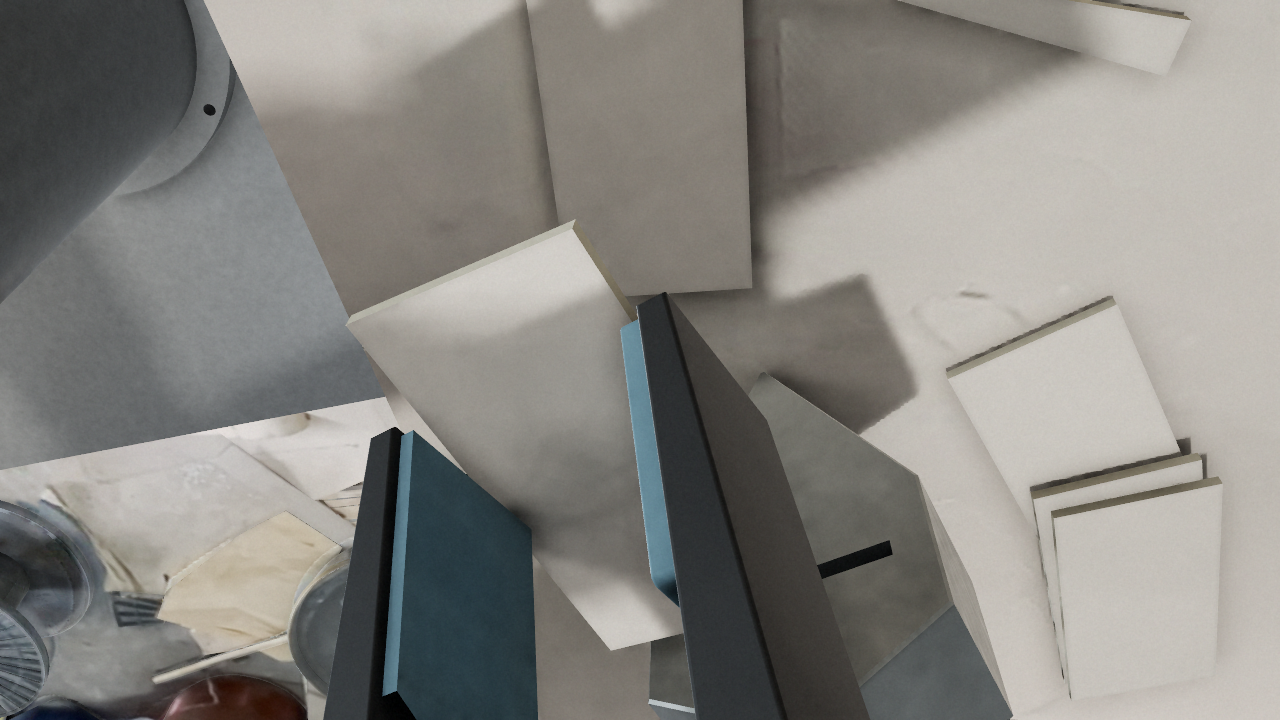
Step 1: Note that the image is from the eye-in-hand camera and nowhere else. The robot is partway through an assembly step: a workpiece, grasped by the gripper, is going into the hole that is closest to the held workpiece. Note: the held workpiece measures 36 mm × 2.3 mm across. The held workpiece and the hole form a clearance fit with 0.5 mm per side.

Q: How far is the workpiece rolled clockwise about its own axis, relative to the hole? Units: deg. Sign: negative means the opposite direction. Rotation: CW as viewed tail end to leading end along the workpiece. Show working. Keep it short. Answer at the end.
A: Across its leading end, its midline runs from (611, 644) to (812, 596)
Matched to the hole, that would run from (610, 655) to (812, 585)
So it's rolled about 7° clockwise
=> +7

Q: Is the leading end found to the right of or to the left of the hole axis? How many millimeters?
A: 13.8 mm left

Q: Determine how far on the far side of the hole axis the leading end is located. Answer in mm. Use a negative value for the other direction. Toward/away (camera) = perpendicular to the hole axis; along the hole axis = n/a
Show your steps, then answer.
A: Leading end at (708, 621), hole at (785, 583)
Gap along the axis ≈ 5.8 mm
Pushed straight in, it lands at (724, 643)
Its miss has a component of 14.8 px to the near side
Scale that way ≈ 4.26 px/mm
Offset = 14.8 / 4.26 = 3.5 mm
=> -3.5

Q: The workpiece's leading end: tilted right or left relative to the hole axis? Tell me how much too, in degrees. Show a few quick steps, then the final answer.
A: Leading end at (708, 621)
50 mm back along its center line: (545, 397)
If it were straight, that would be at (547, 394)
The difference has a component of 3.8 px left
At about 7.27 px/mm, that's 3.8 / 7.27 = 0.5 mm
Its tail end leans asin(0.5 / 50) = 1° that way, so its leading end points right
=> 1 degree right
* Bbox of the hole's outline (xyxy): [685, 539, 892, 626]
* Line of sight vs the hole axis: 48 degrees
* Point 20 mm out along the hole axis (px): (733, 502)
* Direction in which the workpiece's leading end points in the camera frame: [0.48, 0.73, 0.48]
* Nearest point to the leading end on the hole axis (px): (770, 561)
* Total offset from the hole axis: 14.3 mm
